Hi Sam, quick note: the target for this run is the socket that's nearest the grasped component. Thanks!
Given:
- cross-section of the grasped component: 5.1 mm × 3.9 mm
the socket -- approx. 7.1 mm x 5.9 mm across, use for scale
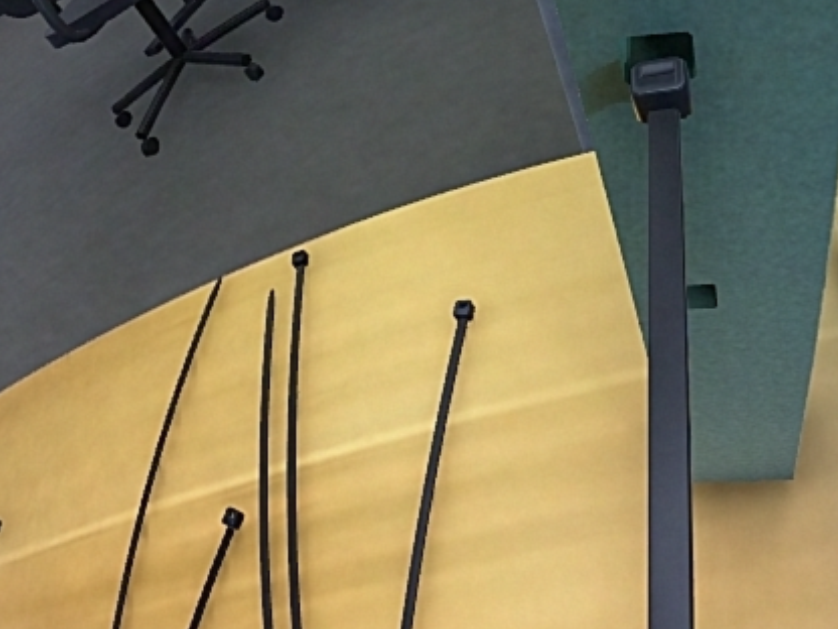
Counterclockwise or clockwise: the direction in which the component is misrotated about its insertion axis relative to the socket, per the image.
counterclockwise
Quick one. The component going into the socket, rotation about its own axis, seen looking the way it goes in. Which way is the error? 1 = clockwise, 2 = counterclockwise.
2
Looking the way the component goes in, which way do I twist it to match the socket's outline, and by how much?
Clockwise, 5.1°
